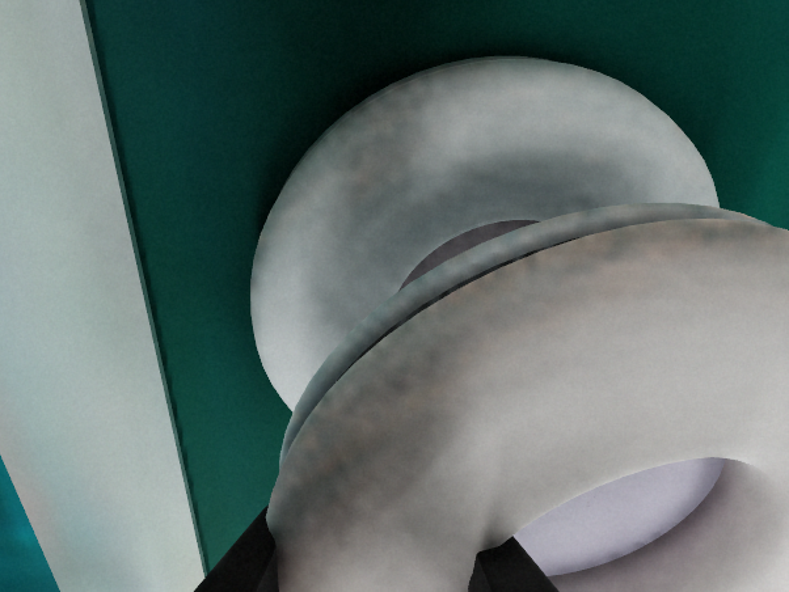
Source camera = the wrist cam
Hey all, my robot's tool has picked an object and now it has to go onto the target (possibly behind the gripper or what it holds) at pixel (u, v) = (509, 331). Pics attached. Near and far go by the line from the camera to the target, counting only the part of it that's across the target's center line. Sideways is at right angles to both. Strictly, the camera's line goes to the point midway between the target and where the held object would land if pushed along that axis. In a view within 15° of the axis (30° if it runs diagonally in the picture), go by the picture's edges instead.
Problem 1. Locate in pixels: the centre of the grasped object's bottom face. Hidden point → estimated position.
(562, 438)

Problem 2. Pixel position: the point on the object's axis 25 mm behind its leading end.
(632, 583)

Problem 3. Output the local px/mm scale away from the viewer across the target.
3.6

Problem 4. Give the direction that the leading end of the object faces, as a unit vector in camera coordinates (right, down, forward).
[-0.19, -0.62, 0.77]

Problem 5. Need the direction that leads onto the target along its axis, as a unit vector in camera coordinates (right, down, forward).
[-0.20, -0.61, 0.77]

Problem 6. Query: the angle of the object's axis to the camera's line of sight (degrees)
55.3°

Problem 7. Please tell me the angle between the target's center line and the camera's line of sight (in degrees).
47.1°

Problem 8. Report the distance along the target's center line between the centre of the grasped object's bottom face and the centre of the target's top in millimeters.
32.3 mm

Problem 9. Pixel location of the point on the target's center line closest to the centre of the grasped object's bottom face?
(575, 462)

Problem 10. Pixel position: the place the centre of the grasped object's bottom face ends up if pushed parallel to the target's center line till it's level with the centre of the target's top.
(496, 306)

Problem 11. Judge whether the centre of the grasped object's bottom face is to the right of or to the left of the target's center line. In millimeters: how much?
left, 0.1 mm

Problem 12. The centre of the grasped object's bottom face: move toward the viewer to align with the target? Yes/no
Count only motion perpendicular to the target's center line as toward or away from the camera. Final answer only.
no

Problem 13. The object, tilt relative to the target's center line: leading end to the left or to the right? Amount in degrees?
right, 0.7°
